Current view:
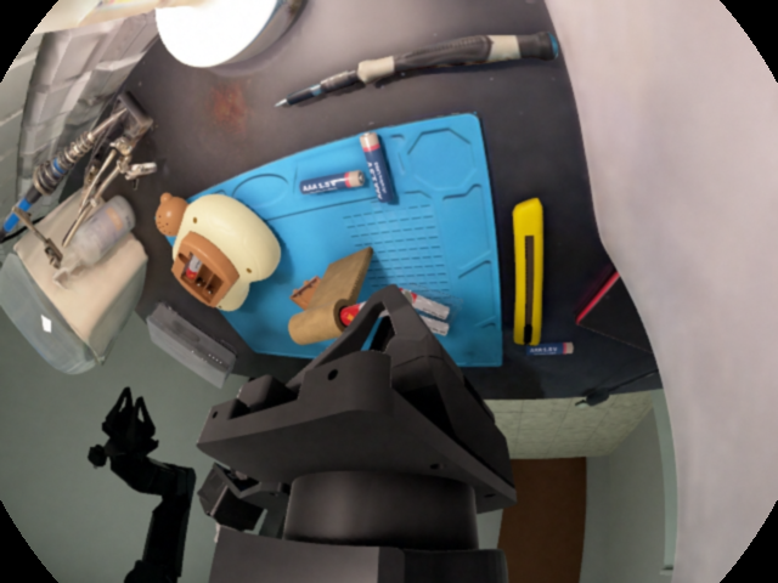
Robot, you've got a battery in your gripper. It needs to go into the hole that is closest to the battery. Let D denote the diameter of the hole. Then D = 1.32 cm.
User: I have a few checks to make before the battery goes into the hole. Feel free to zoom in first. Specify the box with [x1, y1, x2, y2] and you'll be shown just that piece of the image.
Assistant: [270, 250, 400, 380]
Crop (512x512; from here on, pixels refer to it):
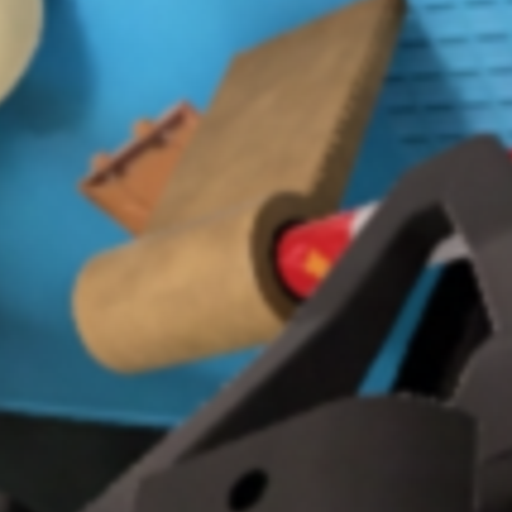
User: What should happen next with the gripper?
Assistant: Move the battery 1.7 mm further from the camera. Then guide it straight in.
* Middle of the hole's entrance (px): (301, 262)
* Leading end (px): (295, 264)
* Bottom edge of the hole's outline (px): (313, 304)
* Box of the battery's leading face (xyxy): [271, 231, 319, 298]
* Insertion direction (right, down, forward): [-0.81, 0.25, 0.53]
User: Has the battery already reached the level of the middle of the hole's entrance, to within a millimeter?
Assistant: Yes
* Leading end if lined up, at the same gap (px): (302, 261)
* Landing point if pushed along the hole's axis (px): (294, 265)
